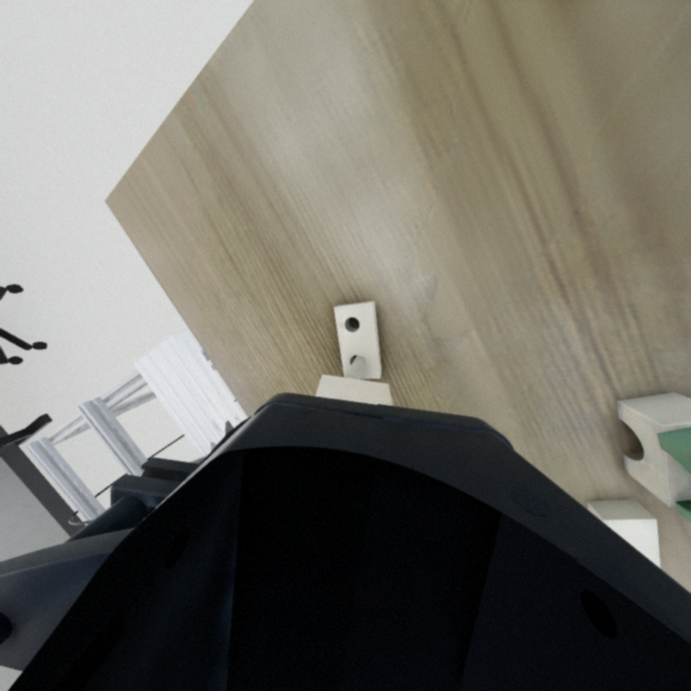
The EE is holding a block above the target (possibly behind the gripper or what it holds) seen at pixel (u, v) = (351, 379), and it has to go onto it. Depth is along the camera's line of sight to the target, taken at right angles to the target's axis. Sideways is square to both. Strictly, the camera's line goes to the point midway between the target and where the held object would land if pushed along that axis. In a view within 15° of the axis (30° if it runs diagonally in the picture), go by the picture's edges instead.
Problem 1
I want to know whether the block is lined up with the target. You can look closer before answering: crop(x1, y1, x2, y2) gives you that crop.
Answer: crop(280, 330, 410, 460)
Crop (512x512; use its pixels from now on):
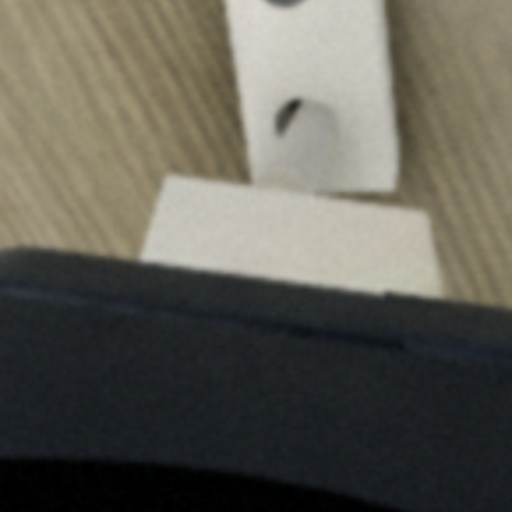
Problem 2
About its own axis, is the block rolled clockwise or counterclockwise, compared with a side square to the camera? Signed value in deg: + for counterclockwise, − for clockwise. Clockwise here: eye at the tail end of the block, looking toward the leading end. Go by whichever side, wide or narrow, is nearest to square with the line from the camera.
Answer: -4
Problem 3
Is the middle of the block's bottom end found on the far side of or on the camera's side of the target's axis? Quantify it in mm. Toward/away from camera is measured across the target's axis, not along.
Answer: Camera's side, 6.4 mm
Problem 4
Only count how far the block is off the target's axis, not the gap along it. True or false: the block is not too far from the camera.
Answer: True
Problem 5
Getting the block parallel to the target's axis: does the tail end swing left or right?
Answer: Left
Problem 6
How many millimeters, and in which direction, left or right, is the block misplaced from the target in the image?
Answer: 5.1 mm, right
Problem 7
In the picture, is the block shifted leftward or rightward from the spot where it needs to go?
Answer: It's shifted rightward.
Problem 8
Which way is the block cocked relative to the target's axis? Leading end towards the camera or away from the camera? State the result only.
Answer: Towards
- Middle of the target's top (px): x=282, y=193
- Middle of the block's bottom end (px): x=281, y=293
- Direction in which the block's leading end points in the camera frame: [0.07, -0.41, 0.91]
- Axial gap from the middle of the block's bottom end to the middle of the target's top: 36.1 mm
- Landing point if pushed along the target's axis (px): x=326, y=173
